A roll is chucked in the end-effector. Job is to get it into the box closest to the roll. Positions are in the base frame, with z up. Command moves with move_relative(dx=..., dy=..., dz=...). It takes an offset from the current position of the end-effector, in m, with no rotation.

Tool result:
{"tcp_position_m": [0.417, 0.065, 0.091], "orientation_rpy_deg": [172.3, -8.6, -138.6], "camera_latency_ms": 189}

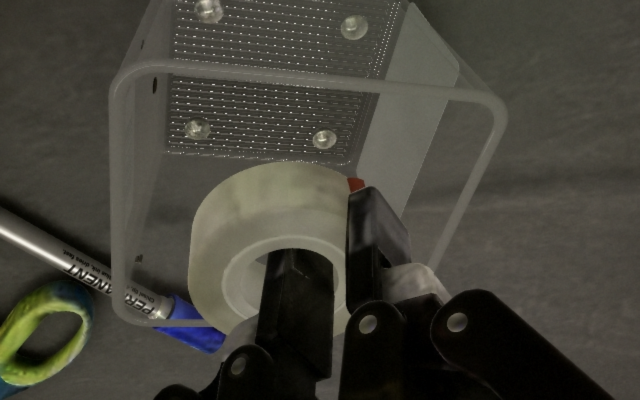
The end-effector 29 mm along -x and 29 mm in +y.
move_relative(dx=-0.029, dy=0.029, dz=0.000)
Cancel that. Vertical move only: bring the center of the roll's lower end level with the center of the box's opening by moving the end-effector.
move_relative(dx=0.000, dy=0.000, dz=-0.003)
